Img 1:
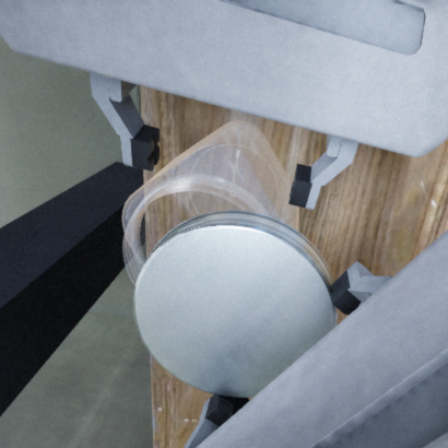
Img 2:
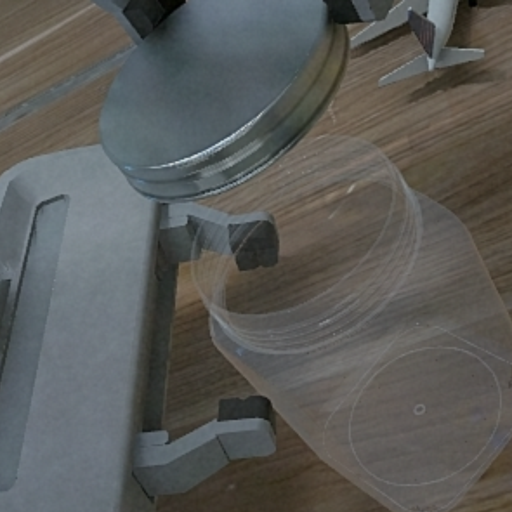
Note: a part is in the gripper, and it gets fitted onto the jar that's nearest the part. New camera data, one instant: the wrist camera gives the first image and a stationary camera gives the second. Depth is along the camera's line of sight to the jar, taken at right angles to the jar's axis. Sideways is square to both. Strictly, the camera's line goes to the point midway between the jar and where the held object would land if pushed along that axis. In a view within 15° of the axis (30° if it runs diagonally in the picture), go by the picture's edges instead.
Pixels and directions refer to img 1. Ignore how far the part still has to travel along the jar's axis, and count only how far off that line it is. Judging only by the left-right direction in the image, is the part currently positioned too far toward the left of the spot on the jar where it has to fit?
No

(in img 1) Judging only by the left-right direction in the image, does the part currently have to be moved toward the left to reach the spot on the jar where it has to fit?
Yes

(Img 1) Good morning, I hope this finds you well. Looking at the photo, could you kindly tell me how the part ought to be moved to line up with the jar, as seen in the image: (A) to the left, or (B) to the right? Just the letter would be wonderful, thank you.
A
